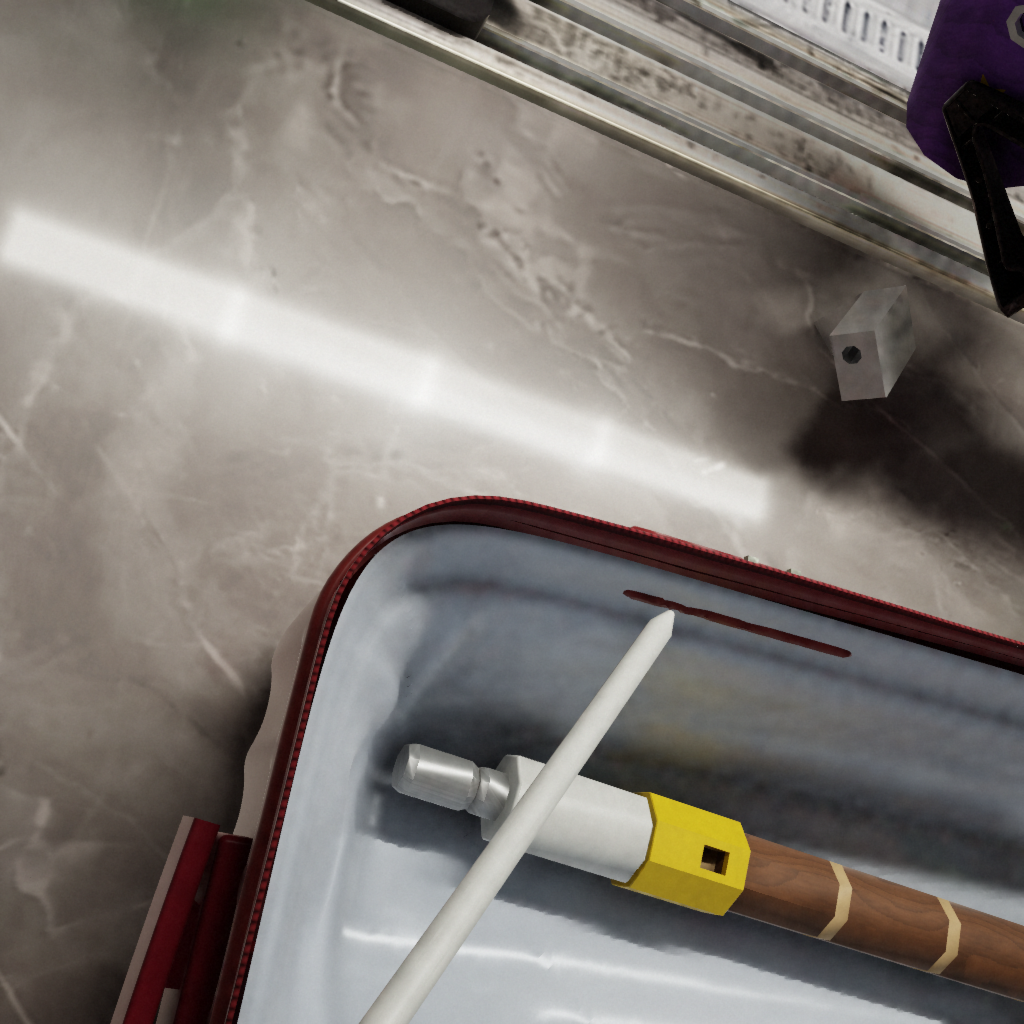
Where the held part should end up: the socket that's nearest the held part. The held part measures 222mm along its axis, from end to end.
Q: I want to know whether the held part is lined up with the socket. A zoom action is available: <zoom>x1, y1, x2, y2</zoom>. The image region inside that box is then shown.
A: <zoom>420, 230, 930, 740</zoom>
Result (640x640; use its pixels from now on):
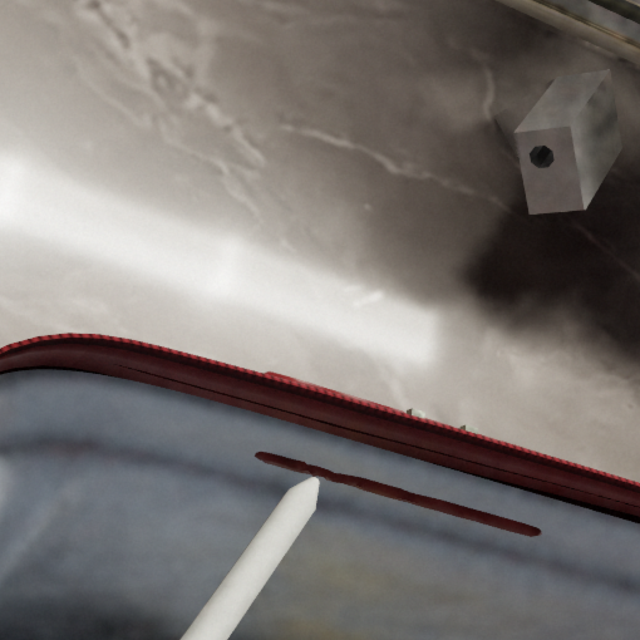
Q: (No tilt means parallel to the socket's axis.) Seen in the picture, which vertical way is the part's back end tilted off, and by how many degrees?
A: Up, 2°
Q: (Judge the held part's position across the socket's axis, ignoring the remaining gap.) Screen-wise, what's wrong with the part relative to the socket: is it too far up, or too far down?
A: It's too far up on the screen.
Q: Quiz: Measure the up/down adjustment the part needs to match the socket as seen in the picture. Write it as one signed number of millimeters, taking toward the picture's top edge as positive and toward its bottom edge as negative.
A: -6 mm
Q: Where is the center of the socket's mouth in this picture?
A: x=541, y=156
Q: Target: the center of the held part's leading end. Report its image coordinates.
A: x=314, y=480
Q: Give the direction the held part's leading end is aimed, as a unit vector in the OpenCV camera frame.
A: [0.47, -0.45, 0.76]
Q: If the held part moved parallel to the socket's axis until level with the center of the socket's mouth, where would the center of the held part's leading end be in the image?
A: x=555, y=140
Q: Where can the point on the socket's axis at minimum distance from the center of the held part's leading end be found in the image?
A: x=297, y=499
